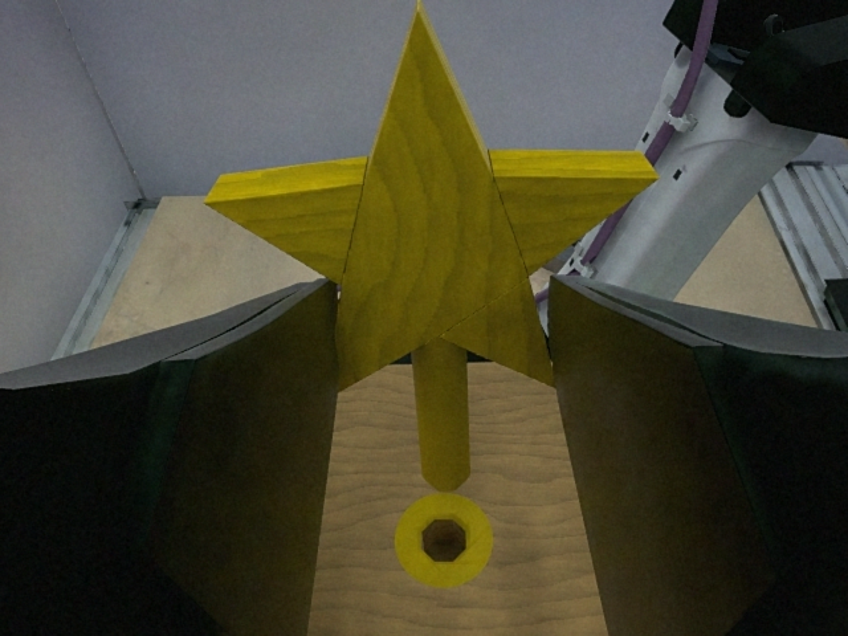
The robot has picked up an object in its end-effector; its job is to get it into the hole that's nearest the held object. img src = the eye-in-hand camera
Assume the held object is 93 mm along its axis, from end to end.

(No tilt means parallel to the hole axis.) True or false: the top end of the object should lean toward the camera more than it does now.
True
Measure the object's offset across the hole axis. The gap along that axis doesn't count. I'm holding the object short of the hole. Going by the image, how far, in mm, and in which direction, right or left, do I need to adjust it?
1.7 mm, left
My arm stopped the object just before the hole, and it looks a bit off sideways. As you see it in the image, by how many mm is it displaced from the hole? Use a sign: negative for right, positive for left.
-1.7 mm
